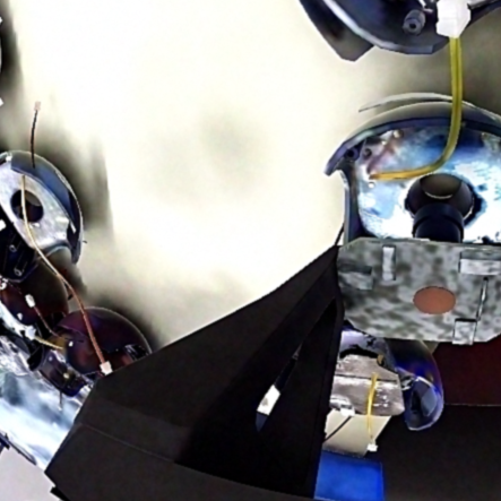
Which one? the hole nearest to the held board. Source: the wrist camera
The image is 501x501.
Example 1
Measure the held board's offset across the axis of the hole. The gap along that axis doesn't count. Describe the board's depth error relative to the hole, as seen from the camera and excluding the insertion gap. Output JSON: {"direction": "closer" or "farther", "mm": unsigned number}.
{"direction": "closer", "mm": 3.5}
